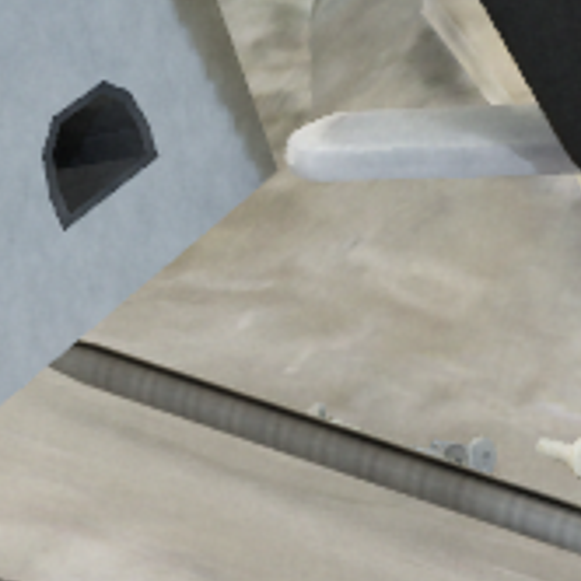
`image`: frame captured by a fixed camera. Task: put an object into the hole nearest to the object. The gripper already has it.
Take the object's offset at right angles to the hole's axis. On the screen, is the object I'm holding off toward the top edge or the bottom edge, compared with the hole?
bottom

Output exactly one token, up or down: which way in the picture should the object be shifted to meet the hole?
up

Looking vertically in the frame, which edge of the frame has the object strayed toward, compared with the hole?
The bottom edge

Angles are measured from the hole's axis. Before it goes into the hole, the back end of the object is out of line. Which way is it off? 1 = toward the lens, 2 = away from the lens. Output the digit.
2

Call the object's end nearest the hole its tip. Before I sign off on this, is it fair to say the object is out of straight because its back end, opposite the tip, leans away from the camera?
Yes

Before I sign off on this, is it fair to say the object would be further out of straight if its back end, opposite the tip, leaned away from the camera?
Yes

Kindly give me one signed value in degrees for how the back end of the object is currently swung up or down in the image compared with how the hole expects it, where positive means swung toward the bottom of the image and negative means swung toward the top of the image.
+7°

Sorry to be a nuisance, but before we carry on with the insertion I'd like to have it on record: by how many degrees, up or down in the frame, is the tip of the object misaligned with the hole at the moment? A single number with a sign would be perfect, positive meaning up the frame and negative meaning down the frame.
+7°

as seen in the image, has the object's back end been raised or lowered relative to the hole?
it's been lowered.

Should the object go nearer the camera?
Yes

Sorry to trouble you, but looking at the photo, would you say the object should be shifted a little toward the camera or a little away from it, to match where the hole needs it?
toward
